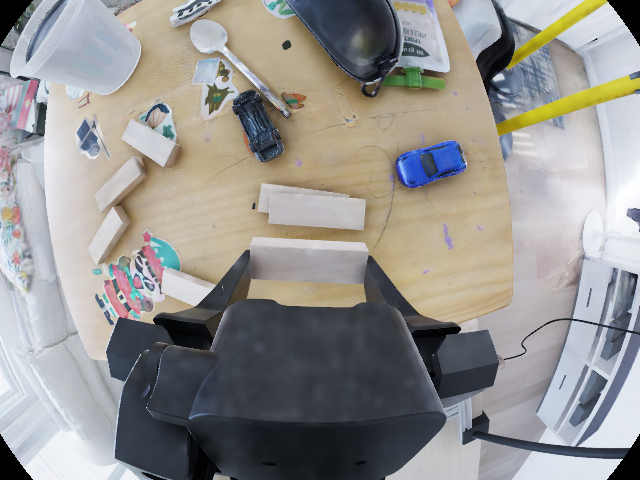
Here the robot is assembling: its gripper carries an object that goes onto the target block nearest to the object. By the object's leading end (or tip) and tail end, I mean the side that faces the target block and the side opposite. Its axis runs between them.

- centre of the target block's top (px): (316, 211)
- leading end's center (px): (308, 256)
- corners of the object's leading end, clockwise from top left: (253, 236), (364, 242), (359, 273), (254, 269)
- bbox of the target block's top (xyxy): [268, 191, 366, 231]
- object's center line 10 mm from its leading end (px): (308, 263)
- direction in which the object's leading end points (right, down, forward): [-0.05, -0.39, 0.92]
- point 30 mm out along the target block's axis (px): (315, 212)
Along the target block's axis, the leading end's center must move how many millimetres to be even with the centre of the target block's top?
Hard to tell from nearly end-on: roughly 16 to 37 mm. A look from the side would settle it.
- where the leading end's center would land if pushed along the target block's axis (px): (310, 249)
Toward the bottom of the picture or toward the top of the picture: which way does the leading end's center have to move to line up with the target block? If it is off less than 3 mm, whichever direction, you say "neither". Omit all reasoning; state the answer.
up
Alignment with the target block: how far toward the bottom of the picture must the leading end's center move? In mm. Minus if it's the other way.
-30.1
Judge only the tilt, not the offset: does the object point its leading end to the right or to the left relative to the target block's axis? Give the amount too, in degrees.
4 degrees left
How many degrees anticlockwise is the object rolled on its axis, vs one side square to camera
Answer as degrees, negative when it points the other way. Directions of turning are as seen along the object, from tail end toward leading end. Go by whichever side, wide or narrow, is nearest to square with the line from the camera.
-5
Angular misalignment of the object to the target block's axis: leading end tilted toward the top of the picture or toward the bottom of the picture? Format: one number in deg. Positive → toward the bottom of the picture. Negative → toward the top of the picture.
-15
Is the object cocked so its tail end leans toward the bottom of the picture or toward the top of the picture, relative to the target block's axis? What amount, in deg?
15 degrees down
